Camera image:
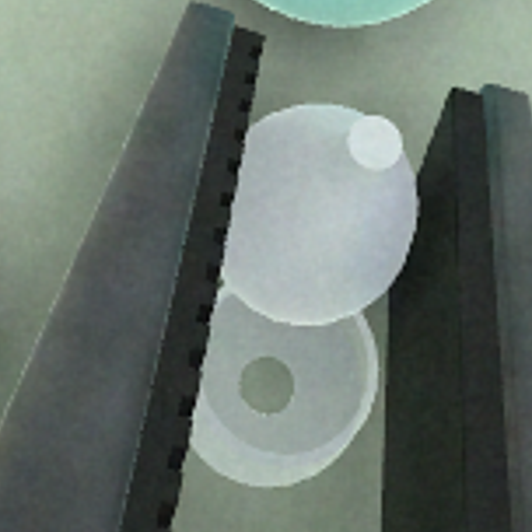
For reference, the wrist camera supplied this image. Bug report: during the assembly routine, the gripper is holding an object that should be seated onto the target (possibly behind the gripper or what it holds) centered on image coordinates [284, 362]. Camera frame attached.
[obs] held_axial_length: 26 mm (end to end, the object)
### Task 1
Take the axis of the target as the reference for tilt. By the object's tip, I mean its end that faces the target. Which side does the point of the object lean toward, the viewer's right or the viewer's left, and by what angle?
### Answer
The viewer's left, 3°

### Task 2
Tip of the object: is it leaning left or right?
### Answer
Left.

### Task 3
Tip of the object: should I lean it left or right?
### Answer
Right.

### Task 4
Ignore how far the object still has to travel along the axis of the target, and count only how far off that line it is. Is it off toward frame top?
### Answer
Yes

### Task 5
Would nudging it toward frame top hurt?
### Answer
Yes

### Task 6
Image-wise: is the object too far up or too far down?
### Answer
Too far up

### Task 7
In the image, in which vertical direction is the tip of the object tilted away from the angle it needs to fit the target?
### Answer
Up

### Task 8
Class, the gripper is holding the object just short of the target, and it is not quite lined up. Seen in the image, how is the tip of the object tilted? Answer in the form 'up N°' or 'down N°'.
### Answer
up 2°
